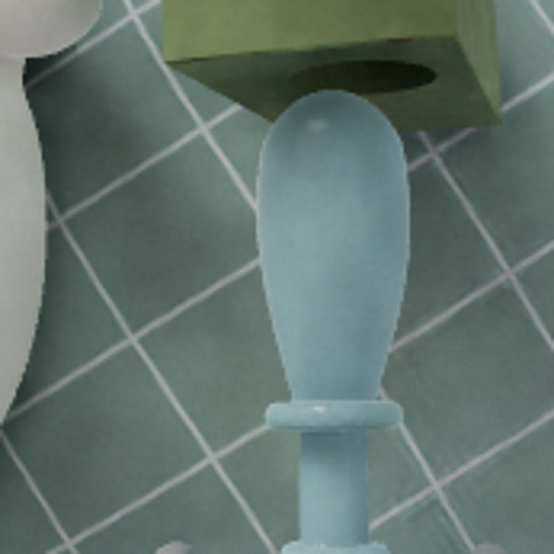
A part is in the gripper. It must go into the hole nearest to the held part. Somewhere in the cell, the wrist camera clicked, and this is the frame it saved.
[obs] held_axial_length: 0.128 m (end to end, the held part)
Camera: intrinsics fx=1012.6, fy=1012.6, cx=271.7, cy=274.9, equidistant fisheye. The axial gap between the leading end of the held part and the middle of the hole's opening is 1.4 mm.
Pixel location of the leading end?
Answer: [331, 93]

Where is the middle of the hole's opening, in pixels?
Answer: [361, 79]

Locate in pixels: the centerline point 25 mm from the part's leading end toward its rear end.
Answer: [332, 210]

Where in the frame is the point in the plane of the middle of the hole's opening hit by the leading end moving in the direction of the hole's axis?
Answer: [331, 87]

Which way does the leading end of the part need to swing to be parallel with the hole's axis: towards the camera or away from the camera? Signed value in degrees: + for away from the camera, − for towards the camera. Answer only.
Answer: -6.5

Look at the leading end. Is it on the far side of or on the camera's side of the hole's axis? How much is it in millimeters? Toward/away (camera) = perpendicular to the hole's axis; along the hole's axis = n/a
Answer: Can't tell exactly from this view: somewhere between 1.0 mm to the far side and 13.0 mm to the far side. A closer look or another angle would help.

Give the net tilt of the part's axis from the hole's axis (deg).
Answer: 6.6
